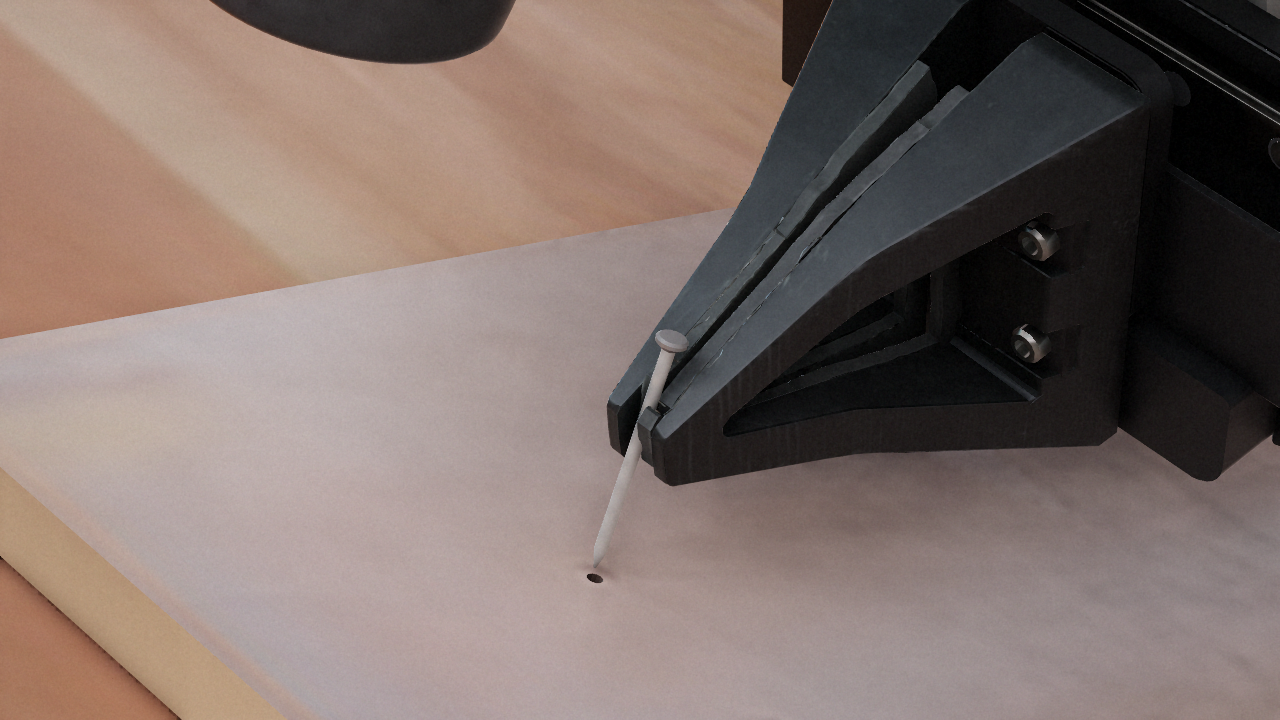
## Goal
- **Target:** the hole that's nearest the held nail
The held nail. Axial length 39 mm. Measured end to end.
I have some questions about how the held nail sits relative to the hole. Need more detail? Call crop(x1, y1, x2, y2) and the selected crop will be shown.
crop(510, 370, 730, 590)
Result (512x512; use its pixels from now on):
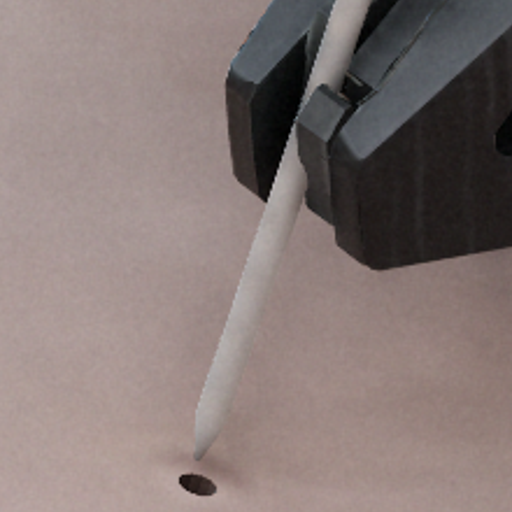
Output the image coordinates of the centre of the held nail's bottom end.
(197, 459)
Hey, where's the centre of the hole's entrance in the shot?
(197, 485)
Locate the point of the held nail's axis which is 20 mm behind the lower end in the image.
(290, 184)
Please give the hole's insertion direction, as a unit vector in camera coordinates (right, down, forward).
[-0.28, 0.85, 0.44]
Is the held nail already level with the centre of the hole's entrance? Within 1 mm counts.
yes
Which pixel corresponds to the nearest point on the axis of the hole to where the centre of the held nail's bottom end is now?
(199, 478)
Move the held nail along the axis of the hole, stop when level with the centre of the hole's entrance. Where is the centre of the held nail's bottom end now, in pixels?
(195, 465)
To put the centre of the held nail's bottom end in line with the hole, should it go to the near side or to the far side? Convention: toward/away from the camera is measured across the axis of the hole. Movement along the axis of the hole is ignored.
near side
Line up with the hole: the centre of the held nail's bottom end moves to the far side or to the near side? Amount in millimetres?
2.2 mm to the near side
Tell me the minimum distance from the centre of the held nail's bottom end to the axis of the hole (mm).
2.3
